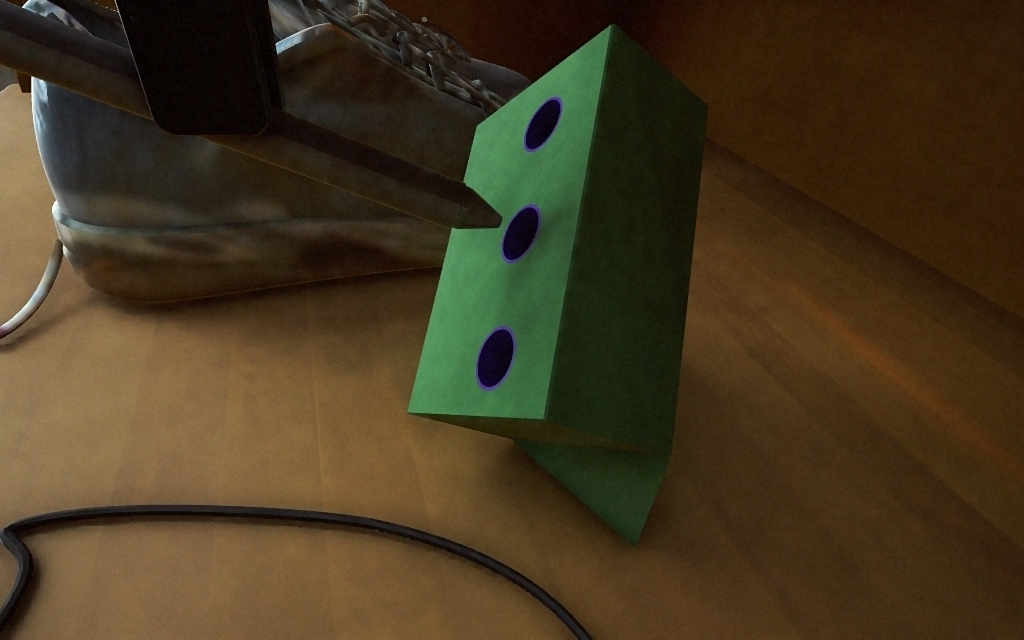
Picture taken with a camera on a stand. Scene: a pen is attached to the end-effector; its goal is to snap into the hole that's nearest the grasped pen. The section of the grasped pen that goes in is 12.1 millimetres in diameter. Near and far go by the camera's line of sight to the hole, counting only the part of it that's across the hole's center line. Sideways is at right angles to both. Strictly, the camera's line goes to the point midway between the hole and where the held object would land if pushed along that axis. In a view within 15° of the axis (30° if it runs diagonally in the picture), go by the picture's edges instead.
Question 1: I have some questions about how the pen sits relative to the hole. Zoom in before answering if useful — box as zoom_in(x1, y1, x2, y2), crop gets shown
zoom_in(310, 70, 570, 330)
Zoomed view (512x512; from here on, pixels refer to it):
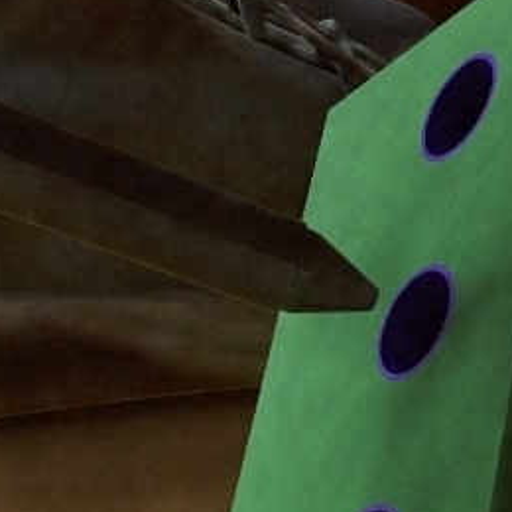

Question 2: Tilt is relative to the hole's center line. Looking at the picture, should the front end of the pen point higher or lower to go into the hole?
lower

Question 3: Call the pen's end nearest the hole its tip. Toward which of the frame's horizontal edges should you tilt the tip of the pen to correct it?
Toward the bottom edge

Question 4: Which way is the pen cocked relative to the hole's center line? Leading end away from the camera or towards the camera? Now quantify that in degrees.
13 deg towards
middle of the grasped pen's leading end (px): (377, 301)
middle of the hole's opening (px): (413, 322)
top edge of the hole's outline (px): (439, 271)
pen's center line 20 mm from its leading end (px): (233, 246)
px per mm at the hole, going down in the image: 7.4
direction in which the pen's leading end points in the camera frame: [0.91, 0.29, 0.31]
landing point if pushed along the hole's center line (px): (415, 320)
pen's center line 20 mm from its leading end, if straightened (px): (247, 234)
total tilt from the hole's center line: 15 deg
